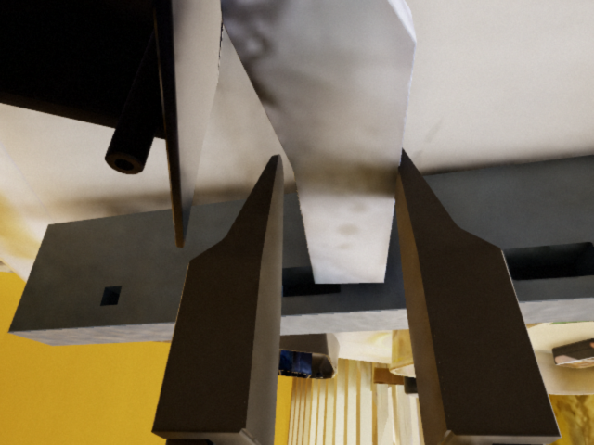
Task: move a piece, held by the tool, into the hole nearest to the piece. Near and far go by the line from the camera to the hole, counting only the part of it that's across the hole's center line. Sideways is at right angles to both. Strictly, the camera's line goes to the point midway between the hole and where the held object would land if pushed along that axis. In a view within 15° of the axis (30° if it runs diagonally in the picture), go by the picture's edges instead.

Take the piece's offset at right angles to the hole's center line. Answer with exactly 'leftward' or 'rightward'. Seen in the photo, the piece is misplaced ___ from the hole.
rightward
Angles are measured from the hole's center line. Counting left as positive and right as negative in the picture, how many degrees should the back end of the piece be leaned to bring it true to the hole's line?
6°
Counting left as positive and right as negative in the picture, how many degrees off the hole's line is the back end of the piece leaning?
-6°
